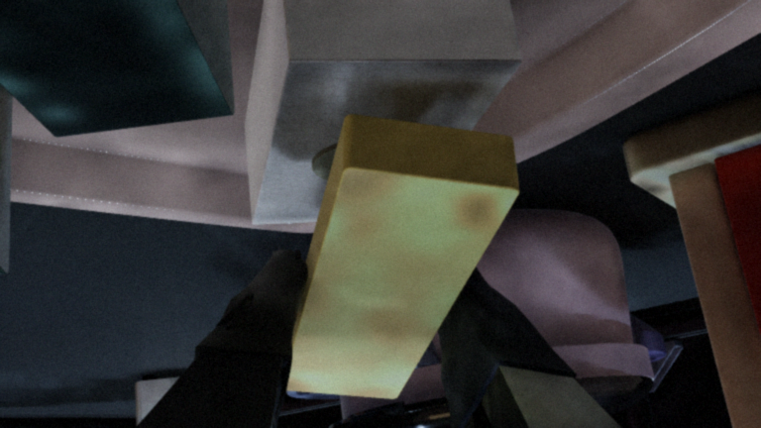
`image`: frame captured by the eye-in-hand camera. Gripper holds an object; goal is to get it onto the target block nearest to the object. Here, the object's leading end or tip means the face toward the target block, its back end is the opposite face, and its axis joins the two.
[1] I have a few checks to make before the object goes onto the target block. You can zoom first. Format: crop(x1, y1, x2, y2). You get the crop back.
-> crop(170, 18, 580, 428)
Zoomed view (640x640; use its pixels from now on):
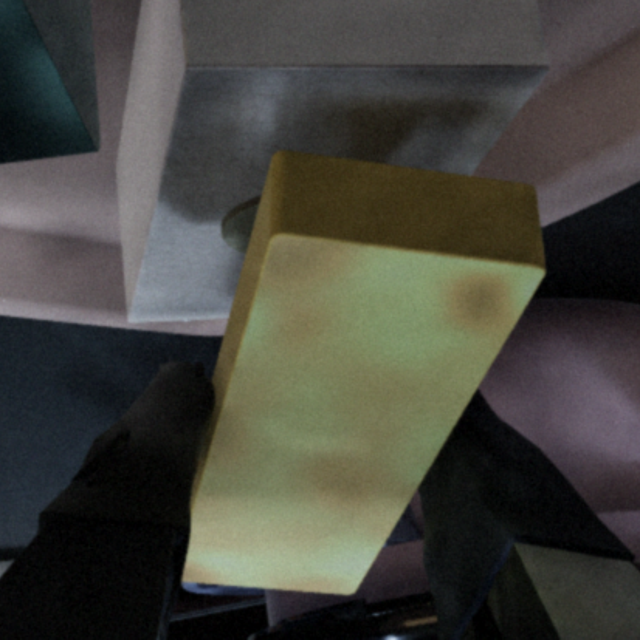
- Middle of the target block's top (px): (303, 229)
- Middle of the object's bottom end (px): (322, 381)
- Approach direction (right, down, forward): [-0.12, -0.94, 0.31]
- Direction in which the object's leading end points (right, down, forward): [0.00, -0.82, 0.57]

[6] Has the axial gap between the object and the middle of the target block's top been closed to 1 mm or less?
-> No
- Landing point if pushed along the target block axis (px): (304, 236)
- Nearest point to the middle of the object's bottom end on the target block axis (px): (321, 376)

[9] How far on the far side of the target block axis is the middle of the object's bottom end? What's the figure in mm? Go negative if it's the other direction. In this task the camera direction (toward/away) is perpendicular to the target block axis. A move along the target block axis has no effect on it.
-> 2.0

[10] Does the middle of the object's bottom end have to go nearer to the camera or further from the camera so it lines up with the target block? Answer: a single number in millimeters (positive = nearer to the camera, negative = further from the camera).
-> 2.0

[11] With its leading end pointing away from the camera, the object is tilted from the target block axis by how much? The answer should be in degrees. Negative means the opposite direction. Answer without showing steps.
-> 17

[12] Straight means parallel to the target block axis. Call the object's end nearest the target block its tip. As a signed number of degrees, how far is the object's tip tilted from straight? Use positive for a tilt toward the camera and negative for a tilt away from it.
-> -17°
